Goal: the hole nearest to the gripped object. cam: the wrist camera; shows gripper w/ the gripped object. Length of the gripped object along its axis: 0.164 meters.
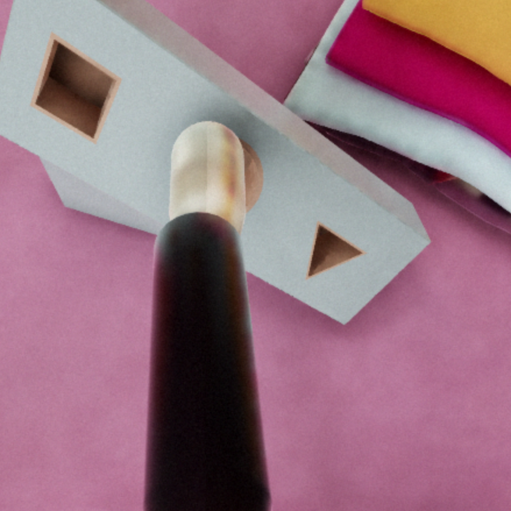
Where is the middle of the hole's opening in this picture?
(219, 182)

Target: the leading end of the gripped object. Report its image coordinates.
(207, 158)

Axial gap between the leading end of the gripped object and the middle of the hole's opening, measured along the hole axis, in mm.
15.7 mm

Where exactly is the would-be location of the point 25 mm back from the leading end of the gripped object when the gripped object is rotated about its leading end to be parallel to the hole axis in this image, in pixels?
(208, 198)

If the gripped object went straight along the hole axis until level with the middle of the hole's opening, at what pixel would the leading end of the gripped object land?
(206, 137)

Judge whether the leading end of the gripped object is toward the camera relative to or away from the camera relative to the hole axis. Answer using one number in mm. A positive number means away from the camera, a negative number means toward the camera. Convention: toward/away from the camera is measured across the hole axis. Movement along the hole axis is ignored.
-15.5

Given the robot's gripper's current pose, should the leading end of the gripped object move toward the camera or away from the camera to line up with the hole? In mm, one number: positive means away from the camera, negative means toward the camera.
+15.5

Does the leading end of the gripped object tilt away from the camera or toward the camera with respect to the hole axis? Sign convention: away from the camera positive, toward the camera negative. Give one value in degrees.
-2

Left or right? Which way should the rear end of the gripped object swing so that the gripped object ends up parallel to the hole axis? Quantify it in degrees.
0 deg

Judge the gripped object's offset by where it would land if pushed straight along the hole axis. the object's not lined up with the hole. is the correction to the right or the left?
to the right
